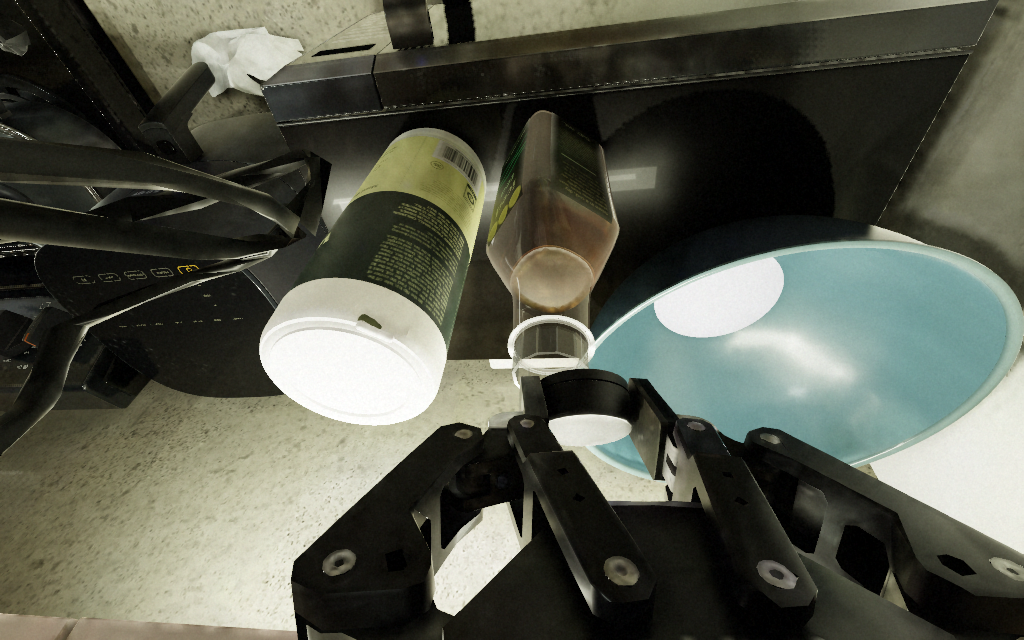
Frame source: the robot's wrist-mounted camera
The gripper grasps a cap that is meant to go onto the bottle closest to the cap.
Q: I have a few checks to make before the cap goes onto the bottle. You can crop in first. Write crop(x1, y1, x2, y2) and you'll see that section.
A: crop(480, 300, 710, 530)
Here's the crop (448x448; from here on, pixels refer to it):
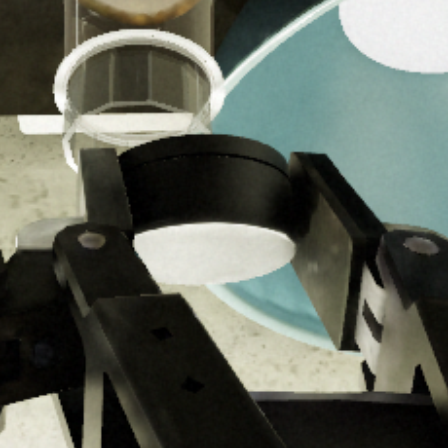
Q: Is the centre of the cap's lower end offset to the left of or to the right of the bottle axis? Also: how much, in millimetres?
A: 11.9 mm right
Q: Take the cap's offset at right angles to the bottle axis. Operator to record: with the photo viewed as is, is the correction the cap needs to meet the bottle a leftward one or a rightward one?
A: Leftward
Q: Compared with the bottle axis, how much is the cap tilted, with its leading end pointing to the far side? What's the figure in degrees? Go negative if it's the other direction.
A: -11
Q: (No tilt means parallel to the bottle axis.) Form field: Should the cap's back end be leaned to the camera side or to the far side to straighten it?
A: The back end should be leaned 11° to the camera side.
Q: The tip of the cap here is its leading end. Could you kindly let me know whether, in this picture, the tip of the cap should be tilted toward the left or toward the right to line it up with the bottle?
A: The tip should be tilted toward the right.
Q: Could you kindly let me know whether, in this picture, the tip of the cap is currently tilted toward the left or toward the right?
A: The tip is tilted toward the left.
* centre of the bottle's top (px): [137, 149]
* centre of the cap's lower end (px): [194, 173]
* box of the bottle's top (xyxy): [62, 100, 213, 193]
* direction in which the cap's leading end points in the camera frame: [0.00, -0.82, 0.57]
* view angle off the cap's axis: 65°
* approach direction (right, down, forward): [0.07, -0.70, 0.71]
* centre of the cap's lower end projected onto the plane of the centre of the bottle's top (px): [193, 151]
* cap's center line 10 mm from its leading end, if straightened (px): [196, 214]
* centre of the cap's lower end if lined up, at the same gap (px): [137, 171]
